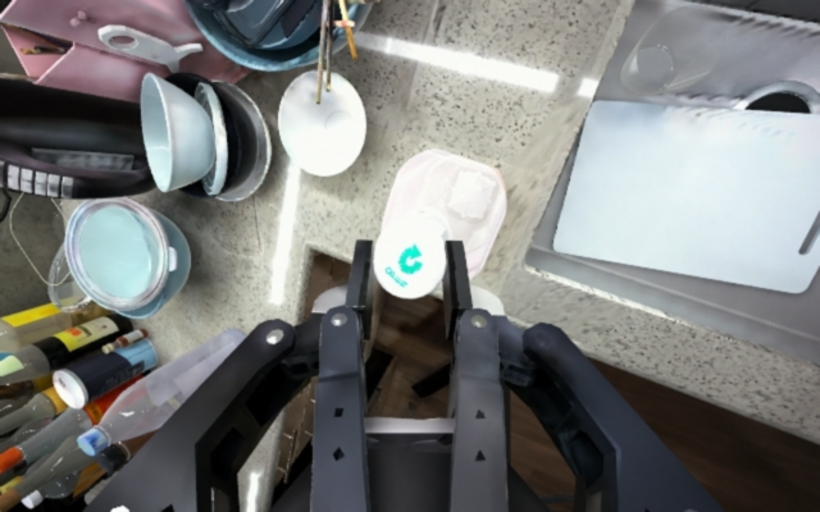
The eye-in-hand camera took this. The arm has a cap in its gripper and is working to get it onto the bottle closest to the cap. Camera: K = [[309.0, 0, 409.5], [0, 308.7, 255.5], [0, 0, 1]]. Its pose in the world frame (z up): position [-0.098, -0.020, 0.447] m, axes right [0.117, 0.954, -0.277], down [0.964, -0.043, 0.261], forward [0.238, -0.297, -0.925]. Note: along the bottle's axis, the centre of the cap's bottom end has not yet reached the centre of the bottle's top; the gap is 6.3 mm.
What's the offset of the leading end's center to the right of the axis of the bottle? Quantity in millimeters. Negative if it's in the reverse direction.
0

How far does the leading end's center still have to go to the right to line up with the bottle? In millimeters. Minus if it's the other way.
0

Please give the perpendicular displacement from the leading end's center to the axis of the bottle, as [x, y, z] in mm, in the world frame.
[-2.6, 0.4, 0.0]

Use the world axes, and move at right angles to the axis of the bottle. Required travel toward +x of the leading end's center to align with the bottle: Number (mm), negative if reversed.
-3

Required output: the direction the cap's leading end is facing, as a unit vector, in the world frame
[0.00, -0.29, -0.96]

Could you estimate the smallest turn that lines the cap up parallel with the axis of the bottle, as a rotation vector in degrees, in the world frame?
[17, 0, 0]

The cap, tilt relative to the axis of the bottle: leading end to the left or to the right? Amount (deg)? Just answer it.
17 deg left

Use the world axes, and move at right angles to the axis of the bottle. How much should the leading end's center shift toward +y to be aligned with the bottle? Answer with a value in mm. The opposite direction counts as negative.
0

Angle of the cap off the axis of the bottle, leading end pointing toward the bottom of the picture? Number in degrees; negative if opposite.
2

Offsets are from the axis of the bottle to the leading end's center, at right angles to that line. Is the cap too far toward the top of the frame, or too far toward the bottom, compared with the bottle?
Too far toward the bottom

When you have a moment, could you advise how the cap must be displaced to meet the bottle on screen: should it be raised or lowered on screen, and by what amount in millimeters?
Raised, 3 mm
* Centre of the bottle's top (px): x=413, y=243
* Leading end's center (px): x=410, y=252
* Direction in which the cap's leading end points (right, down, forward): [-0.01, -0.24, 0.97]
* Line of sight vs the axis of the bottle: 20 deg
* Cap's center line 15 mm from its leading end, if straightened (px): x=400, y=260
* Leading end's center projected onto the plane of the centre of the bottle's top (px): x=413, y=249
